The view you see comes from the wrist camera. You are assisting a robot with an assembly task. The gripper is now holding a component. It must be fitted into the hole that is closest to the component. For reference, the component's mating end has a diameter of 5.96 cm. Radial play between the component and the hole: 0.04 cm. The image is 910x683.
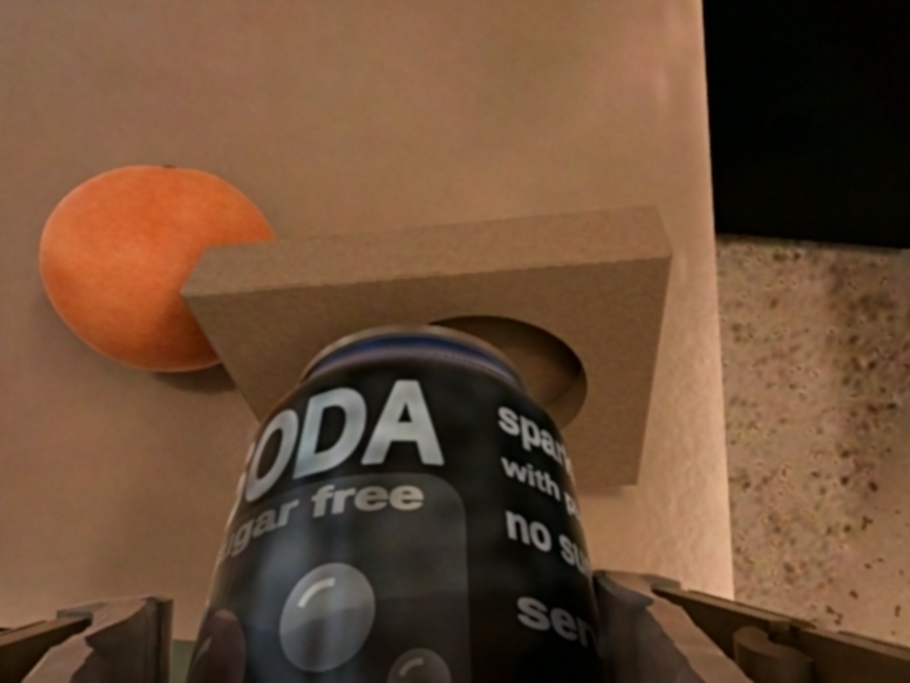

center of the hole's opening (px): (480, 392)
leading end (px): (414, 410)
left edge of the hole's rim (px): (375, 386)
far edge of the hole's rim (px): (473, 452)
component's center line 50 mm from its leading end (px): (404, 635)
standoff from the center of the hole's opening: 24 mm
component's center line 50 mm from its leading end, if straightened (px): (387, 639)
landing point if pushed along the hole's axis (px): (422, 339)

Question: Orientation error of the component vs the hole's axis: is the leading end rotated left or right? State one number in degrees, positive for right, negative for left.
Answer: -3

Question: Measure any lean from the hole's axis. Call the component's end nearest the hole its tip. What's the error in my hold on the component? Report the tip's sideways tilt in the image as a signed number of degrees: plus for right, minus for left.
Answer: -3°

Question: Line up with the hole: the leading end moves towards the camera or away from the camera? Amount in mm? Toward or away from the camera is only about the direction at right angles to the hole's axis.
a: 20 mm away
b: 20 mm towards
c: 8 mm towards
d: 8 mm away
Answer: a

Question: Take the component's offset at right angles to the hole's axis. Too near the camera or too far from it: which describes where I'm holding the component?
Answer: Too near the camera.

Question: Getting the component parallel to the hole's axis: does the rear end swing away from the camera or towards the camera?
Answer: away
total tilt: 4°
